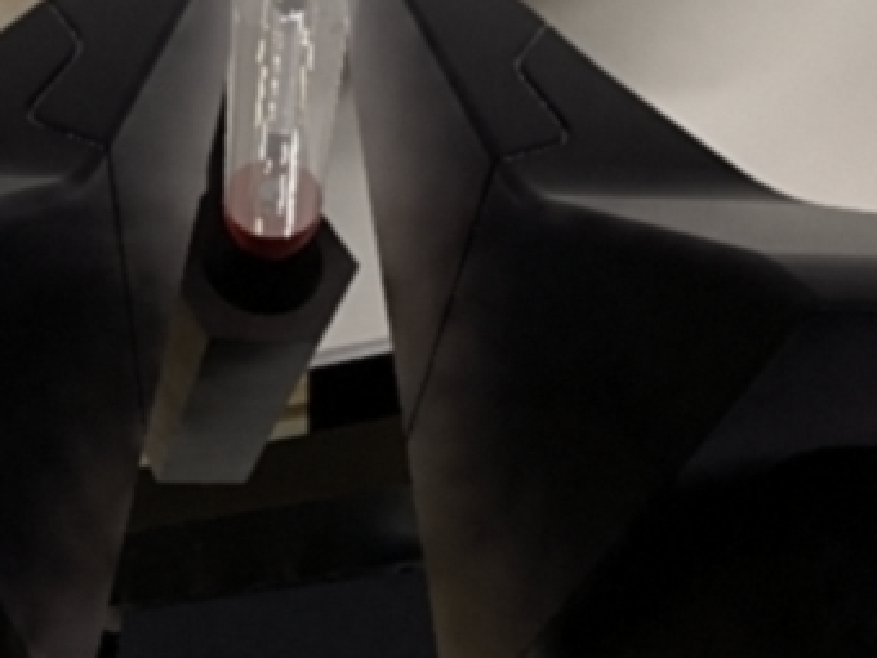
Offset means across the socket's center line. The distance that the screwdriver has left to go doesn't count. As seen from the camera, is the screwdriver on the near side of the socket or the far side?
far
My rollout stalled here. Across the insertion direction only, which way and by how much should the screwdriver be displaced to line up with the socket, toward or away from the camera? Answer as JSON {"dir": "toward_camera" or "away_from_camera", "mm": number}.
{"dir": "toward_camera", "mm": 3.4}
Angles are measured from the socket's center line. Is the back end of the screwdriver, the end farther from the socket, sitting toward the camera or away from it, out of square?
Toward the camera
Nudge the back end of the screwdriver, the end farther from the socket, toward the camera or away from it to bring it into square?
Away from it
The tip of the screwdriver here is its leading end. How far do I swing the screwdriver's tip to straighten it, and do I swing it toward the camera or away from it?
3°, toward the camera
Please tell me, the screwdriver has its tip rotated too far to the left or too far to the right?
Too far to the right.
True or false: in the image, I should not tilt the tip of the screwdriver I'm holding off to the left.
False
